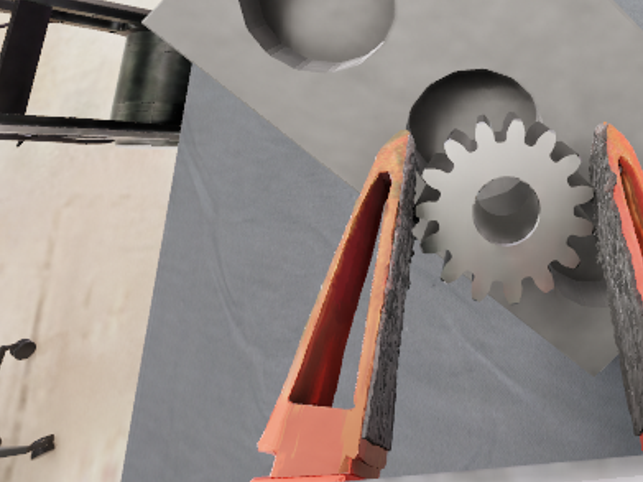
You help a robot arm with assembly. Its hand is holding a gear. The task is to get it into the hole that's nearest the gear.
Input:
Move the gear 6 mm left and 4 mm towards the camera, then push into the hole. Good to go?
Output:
Not yet. Tilt the gear's rear end 15 deg away from the camera, pivoting on its leading end. Then make that move, and slide it straight in.
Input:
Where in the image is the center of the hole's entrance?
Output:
(475, 135)
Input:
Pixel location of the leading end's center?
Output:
(502, 187)
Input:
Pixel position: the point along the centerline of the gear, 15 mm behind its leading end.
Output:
(504, 200)
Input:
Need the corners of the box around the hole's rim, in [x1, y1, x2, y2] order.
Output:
[405, 69, 542, 199]
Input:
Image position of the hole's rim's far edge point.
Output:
(484, 199)
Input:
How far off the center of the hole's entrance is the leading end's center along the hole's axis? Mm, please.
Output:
32 mm
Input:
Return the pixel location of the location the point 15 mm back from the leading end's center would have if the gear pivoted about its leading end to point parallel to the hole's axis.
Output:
(507, 215)
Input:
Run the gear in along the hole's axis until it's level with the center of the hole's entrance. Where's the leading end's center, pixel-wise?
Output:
(494, 144)
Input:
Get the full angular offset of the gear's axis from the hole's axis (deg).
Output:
15
